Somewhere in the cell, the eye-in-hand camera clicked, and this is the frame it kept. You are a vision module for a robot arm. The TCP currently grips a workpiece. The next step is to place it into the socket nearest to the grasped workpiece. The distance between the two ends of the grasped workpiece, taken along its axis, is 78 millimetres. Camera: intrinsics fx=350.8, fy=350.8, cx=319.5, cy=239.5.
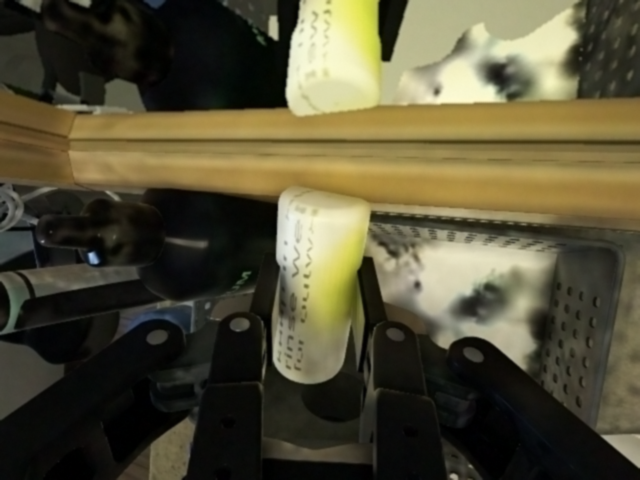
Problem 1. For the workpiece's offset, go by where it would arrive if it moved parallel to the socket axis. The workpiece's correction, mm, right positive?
14.1 mm

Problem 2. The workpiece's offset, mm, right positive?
-14.1 mm

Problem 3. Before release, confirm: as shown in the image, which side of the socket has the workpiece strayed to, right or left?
Left

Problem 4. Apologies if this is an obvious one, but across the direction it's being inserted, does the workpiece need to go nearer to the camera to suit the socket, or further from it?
further

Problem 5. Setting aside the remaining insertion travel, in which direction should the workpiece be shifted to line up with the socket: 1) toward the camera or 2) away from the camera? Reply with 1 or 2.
2

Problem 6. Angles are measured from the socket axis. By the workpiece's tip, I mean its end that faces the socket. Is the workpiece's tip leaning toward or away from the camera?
It's leaning away from the camera.

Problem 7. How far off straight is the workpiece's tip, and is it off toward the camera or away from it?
6°, away from the camera
